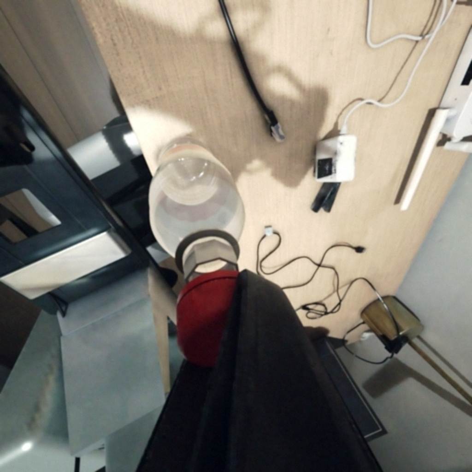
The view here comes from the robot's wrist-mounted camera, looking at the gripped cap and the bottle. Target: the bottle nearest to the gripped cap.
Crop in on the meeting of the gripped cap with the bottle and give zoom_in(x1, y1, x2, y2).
zoom_in(150, 210, 290, 350)
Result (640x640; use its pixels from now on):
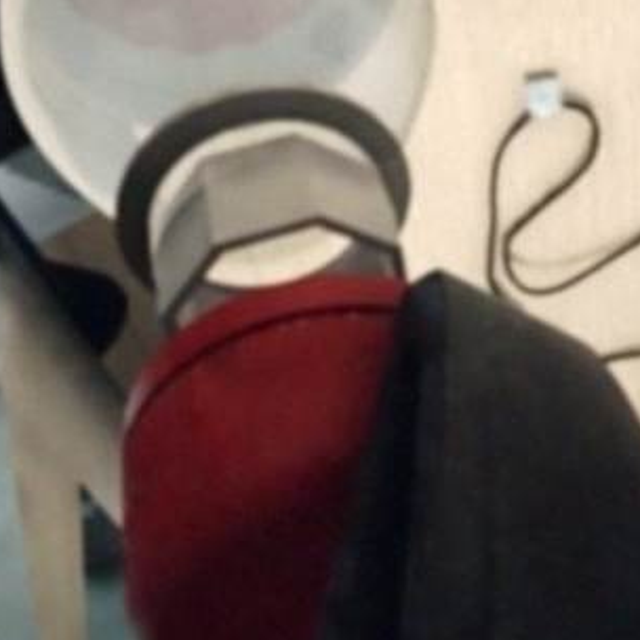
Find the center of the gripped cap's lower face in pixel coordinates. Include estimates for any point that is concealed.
(317, 414)
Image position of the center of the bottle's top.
(294, 317)
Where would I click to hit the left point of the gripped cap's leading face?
(130, 461)
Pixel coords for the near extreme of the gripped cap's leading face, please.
(285, 280)
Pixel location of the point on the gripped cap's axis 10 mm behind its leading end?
(336, 522)
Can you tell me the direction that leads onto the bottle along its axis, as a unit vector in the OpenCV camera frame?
[-0.26, -0.55, 0.79]
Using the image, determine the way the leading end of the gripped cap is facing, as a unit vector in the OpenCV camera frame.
[-0.22, -0.53, 0.82]
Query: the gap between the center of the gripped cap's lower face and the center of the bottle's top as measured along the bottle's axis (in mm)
14.6 mm
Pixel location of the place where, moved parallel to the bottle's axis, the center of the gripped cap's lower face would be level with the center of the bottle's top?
(287, 290)
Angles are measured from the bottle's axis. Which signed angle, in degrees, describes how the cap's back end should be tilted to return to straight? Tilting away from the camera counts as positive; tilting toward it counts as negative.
+2°
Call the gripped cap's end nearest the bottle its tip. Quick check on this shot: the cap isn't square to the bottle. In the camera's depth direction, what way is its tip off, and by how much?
Away from the camera, 2°
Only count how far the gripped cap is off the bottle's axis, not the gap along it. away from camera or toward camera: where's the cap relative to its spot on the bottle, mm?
toward camera, 3.9 mm
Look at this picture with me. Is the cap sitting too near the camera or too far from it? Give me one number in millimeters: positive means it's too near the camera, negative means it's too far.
+3.9 mm
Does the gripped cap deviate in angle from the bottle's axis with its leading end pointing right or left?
right
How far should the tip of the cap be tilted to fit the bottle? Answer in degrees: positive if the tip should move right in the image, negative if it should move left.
-2°
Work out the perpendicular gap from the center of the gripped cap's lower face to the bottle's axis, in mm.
3.9 mm
